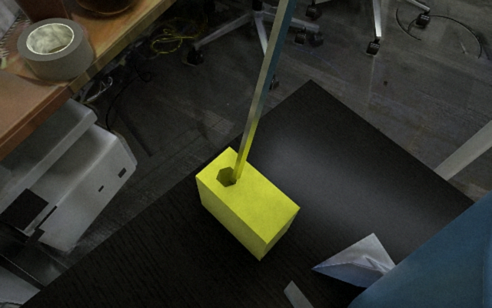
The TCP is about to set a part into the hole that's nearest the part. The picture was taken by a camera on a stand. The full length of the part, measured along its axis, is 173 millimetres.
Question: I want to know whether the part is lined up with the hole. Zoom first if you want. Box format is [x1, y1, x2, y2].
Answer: [170, 100, 270, 200]
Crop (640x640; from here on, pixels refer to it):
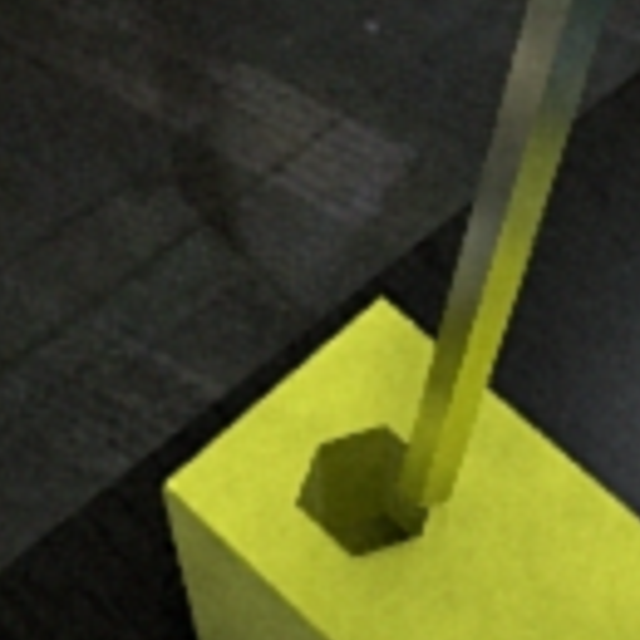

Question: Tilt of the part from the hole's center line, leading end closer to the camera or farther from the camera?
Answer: closer

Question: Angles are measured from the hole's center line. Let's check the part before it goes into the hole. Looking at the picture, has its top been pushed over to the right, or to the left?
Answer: Right

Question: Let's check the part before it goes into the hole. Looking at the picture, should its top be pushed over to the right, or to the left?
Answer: Left

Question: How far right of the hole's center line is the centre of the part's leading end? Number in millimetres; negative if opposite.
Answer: 4

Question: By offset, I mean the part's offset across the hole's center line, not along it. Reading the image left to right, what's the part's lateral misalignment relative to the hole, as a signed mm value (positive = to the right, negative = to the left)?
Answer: +4 mm
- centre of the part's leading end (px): (425, 486)
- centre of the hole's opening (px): (369, 489)
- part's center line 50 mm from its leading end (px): (523, 20)
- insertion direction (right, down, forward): [-0.04, 0.48, 0.87]
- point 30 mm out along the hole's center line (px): (364, 284)
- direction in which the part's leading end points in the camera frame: [-0.13, 0.56, 0.82]

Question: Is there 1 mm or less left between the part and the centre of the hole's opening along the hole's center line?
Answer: yes
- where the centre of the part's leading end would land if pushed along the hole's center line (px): (425, 491)
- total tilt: 7°
